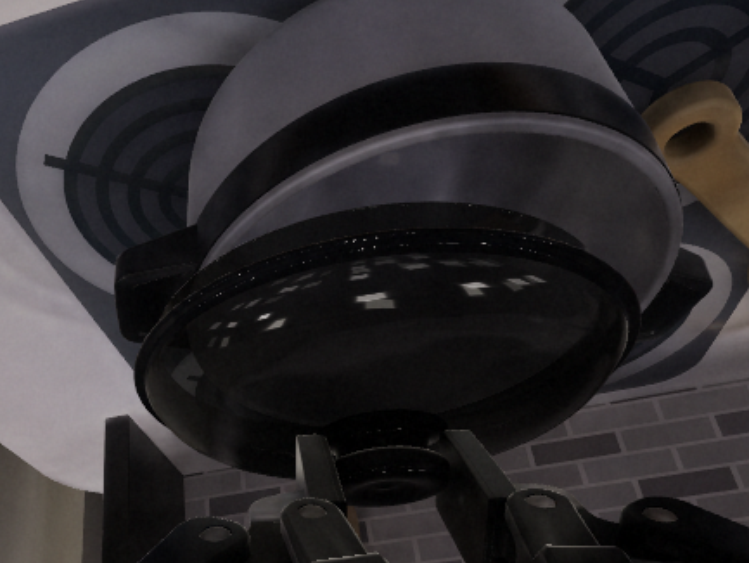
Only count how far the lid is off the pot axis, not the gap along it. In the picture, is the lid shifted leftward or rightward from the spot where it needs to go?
It's shifted leftward.

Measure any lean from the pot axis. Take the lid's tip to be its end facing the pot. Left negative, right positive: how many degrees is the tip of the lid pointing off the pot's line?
4°

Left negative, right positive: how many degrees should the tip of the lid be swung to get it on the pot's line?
-4°

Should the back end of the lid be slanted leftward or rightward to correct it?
It should be slanted rightward.

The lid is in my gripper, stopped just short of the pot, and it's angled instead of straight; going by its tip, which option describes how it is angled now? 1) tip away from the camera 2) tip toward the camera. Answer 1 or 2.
2

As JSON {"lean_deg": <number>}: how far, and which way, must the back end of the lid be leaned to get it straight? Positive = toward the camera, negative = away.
{"lean_deg": 4}

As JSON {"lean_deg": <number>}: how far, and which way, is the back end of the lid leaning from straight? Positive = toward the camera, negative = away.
{"lean_deg": -4}

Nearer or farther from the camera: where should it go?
farther
